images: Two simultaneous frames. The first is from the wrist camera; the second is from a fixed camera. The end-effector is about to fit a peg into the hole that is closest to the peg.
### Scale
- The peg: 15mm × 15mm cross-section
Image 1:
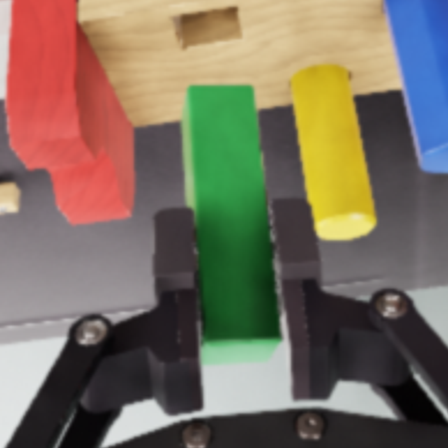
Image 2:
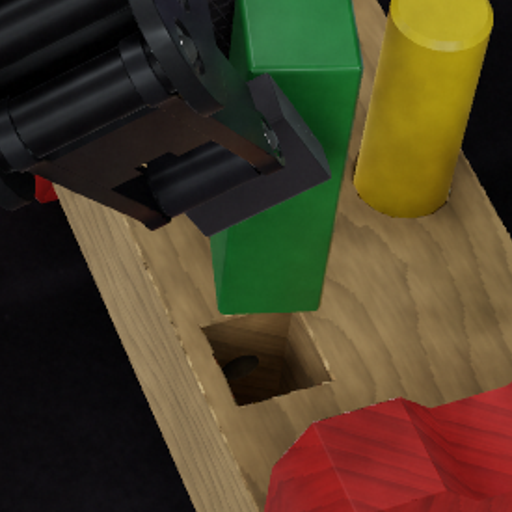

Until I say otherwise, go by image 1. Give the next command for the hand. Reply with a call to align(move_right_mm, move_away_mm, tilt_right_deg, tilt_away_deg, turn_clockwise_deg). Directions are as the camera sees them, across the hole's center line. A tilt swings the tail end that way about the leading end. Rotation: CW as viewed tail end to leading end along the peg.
align(-0.5, 2.4, 0, 1, -16)
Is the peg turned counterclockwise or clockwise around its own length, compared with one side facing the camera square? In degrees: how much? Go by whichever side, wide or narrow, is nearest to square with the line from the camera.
Clockwise, 10°
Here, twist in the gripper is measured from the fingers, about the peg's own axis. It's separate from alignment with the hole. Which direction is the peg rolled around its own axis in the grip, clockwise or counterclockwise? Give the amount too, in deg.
Clockwise, 9°
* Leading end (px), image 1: [216, 98]
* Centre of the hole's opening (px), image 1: [208, 28]
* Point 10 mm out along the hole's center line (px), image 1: [211, 65]
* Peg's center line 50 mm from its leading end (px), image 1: [237, 332]
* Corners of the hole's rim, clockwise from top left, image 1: [170, 16], [235, 6], [244, 40], [182, 49]
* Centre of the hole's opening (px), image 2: [267, 352]
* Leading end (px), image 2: [264, 274]
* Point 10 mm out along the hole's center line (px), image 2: [273, 314]
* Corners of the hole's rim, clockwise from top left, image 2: [201, 325], [294, 300], [333, 379], [238, 406]
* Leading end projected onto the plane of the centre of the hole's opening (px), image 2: [251, 352]
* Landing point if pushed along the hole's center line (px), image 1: [209, 23]
